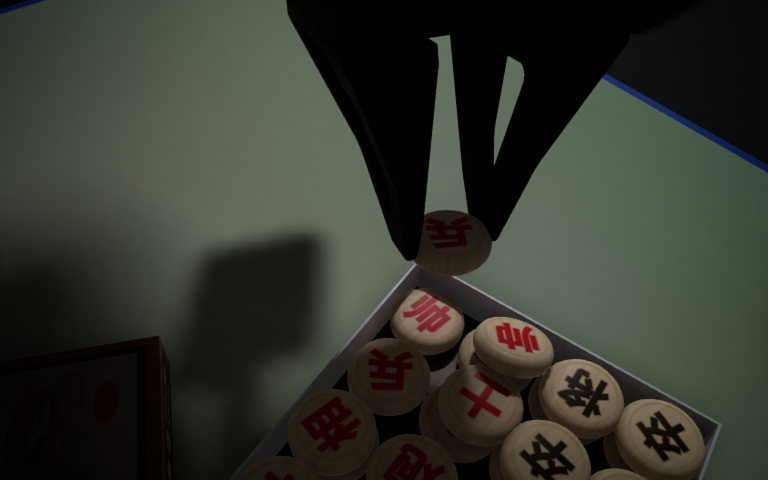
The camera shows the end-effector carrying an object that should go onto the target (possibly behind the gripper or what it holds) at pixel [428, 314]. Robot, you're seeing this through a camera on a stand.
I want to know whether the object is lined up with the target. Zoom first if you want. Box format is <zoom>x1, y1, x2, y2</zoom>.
<zoom>360, 200, 540, 380</zoom>
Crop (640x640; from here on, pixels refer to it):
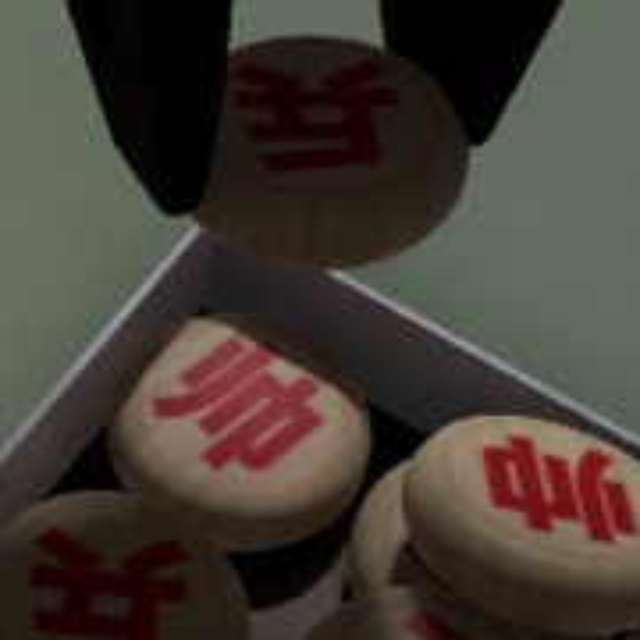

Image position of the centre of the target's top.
(243, 406)

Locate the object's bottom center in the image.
(312, 183)

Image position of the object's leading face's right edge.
(455, 201)

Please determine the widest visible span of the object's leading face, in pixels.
284 px

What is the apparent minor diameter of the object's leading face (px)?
185 px

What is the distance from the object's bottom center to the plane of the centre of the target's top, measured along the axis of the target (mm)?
35.1 mm

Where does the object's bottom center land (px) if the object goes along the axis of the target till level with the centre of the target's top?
(267, 406)

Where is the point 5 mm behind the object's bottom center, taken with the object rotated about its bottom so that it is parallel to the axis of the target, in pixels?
(319, 147)

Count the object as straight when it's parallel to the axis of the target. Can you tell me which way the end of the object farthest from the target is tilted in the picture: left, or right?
Left

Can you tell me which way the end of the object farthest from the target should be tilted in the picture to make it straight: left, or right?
Right

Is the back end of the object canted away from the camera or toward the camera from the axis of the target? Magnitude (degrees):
Away, 8 deg

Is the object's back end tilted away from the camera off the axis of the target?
Yes
